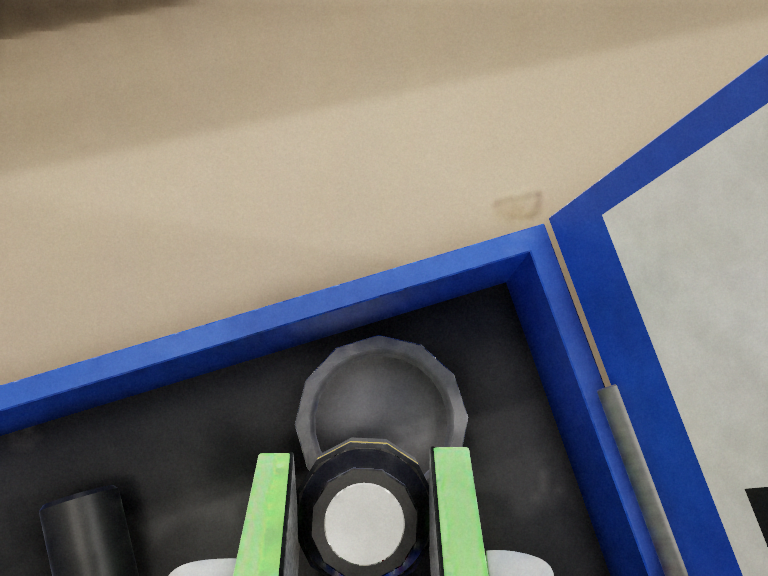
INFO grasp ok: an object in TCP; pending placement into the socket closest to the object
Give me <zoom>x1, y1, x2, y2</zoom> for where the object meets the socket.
<zoom>240, 176, 640, 576</zoom>
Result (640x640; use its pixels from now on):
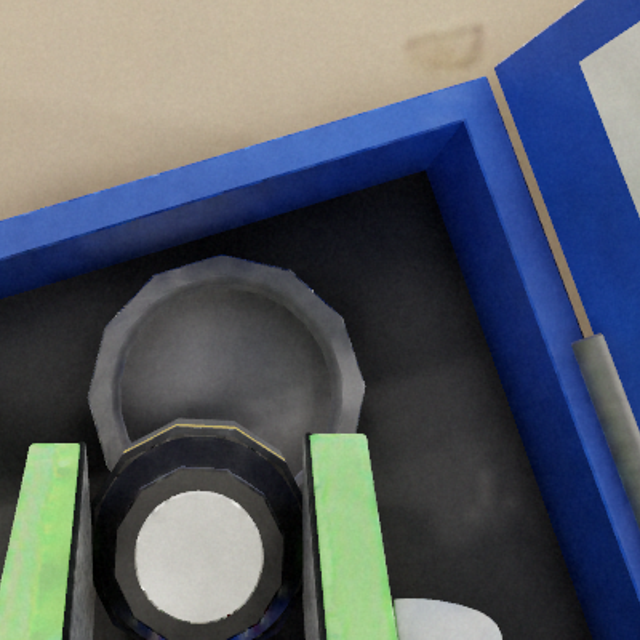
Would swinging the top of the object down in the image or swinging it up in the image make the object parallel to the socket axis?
Up
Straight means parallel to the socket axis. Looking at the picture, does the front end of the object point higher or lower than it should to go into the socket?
higher
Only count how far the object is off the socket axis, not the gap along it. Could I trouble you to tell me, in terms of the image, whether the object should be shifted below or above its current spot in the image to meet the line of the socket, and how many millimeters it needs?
Above, 18 mm
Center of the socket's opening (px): (227, 391)
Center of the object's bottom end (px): (201, 523)
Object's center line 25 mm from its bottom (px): (199, 557)
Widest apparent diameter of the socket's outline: 227 px
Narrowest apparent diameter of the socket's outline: 221 px
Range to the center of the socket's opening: 17.7 cm
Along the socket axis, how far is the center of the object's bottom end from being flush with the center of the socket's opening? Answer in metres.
Hard to tell when looking along the axis: roughly 0.000 to 0.014 m. A side view would settle it.
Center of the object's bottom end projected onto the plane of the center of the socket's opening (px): (201, 522)
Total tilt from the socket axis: 6°
